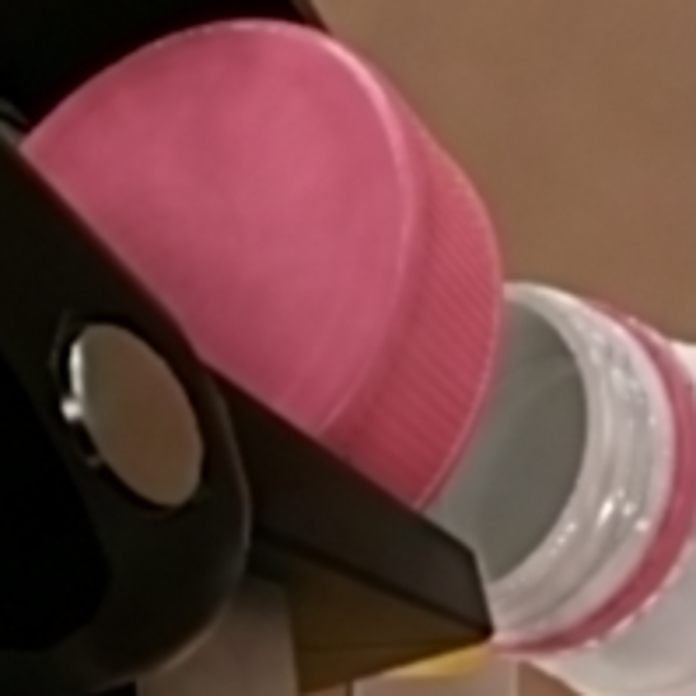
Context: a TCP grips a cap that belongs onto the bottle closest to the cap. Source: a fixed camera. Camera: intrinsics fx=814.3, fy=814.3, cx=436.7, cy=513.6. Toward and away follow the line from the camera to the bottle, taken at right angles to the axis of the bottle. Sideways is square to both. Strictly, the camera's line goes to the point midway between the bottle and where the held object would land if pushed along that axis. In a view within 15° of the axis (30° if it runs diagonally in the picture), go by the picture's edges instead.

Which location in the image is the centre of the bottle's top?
(451, 443)
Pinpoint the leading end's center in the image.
(247, 352)
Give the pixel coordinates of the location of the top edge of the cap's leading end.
(370, 119)
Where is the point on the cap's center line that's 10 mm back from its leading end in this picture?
(157, 287)
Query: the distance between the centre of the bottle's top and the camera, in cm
8.3 cm
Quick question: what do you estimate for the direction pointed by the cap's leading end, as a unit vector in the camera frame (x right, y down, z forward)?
[0.38, 0.25, 0.89]
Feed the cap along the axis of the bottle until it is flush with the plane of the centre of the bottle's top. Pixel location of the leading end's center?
(454, 439)
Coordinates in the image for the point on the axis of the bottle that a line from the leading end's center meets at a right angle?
(244, 359)
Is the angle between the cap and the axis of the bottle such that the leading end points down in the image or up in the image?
Down
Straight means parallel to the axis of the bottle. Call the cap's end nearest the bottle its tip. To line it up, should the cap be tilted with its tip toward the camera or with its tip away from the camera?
Tilt it 12.8° with its tip toward the camera.
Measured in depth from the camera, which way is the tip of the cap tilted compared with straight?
Away from the camera
